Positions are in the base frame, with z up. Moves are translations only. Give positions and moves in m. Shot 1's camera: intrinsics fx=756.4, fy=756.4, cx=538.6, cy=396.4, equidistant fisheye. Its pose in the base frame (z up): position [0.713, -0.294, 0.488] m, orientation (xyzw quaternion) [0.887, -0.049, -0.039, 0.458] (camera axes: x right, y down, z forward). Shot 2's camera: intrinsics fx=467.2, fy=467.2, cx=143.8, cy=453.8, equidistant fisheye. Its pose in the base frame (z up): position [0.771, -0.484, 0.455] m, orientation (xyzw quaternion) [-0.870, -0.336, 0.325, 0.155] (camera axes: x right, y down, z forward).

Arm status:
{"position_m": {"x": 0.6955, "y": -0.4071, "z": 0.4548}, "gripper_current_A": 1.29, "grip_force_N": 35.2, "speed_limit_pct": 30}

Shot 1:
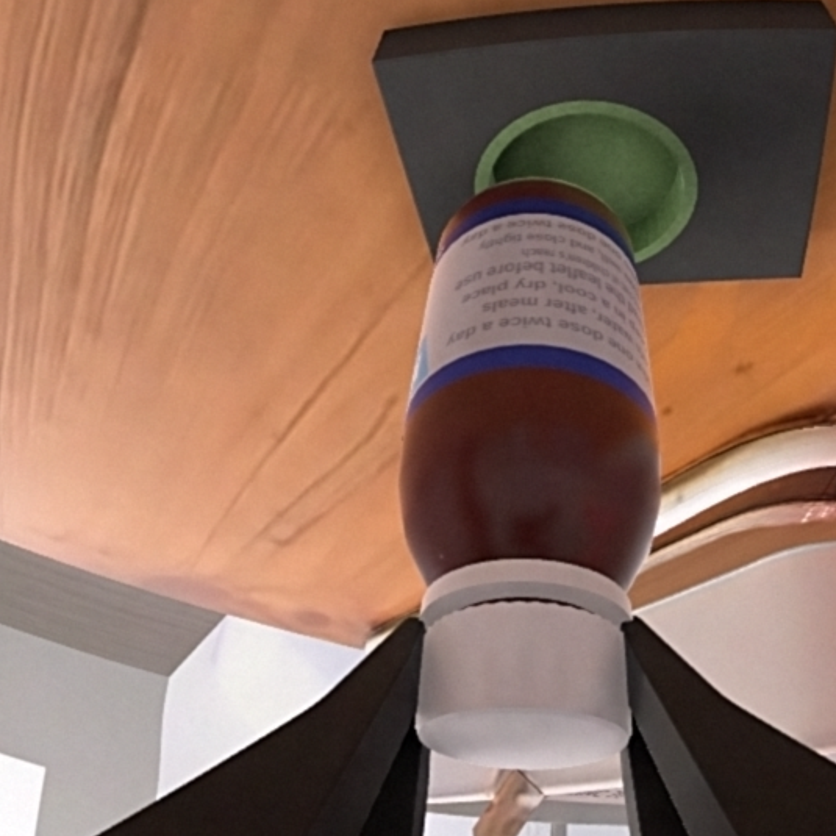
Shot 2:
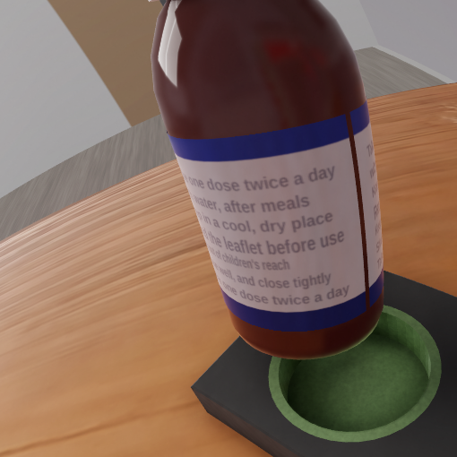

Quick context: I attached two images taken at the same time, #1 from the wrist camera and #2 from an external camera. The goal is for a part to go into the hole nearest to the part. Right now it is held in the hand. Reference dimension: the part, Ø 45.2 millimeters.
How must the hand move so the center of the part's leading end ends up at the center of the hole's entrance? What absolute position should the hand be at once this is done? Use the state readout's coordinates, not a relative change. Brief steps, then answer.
Now at {"x": 0.6955, "y": -0.4071, "z": 0.4548}
Move by {"x": 0.0122, "y": 0.0017, "z": -0.0183}
x: 0.6955 + 0.0122 = 0.7077
y: -0.4071 + 0.0017 = -0.4054
z: 0.4548 - 0.0183 = 0.4365
Answer: {"x": 0.7077, "y": -0.4054, "z": 0.4365}
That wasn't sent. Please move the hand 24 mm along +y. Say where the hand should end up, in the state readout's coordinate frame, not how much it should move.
{"x": 0.6955, "y": -0.3831, "z": 0.4548}
